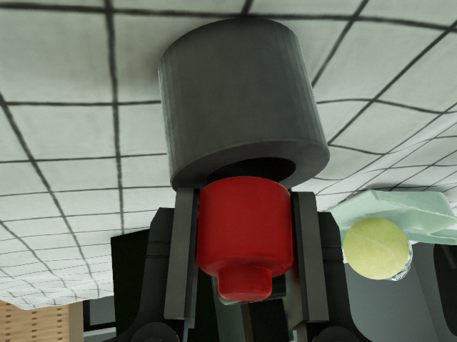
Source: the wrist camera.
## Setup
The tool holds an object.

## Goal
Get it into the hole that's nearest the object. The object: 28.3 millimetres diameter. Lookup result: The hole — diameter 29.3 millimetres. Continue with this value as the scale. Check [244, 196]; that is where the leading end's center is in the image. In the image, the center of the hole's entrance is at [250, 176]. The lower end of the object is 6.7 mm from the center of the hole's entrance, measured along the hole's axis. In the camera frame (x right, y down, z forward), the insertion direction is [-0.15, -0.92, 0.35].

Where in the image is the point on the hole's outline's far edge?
[252, 189]

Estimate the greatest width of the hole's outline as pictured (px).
92 px

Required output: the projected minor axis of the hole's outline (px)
31 px

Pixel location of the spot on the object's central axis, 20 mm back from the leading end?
[244, 259]

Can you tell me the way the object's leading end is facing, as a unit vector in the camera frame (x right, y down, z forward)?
[0.02, -0.87, 0.50]

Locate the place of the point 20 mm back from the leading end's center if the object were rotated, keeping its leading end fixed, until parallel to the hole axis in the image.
[255, 260]

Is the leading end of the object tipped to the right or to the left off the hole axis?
right

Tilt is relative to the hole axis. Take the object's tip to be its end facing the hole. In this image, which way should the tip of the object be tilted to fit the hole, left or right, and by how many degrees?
Left, 8.9 degrees

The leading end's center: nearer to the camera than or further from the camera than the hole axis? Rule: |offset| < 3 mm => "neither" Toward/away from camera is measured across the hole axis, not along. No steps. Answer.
neither

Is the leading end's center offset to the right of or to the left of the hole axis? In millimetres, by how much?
left, 3.1 mm

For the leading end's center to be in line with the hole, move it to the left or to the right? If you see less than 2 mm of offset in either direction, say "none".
right

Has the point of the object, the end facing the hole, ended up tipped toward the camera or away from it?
Away from it

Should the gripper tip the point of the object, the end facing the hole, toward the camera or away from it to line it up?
Toward the camera
